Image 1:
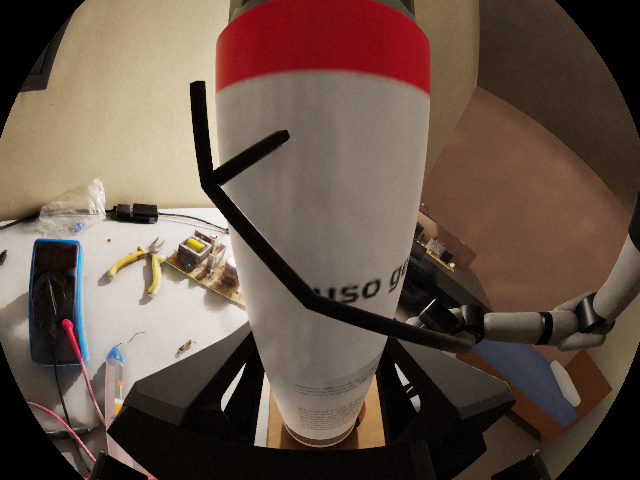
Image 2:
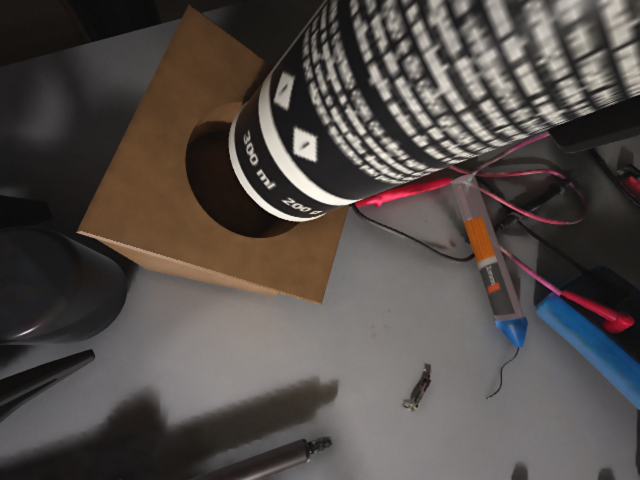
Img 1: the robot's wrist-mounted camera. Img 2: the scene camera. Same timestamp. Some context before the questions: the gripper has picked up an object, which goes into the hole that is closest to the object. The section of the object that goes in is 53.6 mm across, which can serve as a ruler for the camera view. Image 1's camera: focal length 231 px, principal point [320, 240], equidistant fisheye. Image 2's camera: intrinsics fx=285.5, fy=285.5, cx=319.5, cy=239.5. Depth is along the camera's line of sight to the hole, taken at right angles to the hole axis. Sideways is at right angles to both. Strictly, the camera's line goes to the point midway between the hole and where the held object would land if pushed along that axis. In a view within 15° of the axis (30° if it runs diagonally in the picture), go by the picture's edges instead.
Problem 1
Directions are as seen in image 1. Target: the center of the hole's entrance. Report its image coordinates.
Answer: [330, 406]
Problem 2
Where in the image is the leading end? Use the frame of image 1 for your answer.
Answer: [319, 415]
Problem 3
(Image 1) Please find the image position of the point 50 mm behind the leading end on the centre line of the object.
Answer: [320, 387]
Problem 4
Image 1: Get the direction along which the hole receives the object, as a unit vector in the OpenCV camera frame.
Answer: [-0.03, 0.95, 0.31]
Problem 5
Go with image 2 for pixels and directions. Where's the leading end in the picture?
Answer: [290, 159]
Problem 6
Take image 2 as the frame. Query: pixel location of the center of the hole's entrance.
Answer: [259, 170]
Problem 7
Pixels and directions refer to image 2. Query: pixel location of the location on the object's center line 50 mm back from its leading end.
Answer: [382, 92]
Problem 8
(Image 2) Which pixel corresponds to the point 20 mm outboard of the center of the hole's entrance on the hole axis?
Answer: [279, 157]
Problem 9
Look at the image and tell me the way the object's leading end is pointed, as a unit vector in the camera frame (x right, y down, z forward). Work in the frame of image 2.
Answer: [-0.60, 0.16, 0.78]
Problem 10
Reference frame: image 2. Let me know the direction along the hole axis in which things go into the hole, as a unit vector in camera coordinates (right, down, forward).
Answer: [-0.54, 0.03, 0.84]
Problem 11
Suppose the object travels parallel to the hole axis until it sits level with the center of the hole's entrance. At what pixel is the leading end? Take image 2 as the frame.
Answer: [286, 162]
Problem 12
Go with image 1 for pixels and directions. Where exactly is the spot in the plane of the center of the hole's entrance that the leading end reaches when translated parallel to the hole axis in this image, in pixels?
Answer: [319, 417]
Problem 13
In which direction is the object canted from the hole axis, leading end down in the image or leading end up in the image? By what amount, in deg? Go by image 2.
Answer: down, 3.2°
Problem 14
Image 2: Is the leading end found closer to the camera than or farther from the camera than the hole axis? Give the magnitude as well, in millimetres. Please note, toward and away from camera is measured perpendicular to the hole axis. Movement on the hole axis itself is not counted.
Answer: farther, 13.1 mm
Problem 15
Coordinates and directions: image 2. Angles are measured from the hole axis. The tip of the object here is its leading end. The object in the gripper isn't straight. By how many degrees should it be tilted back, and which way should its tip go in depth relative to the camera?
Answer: 8.4°, tip away from the camera
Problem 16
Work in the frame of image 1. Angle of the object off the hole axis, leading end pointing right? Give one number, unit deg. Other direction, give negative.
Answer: 0.3
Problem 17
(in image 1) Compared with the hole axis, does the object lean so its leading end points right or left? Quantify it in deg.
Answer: right, 0.3°
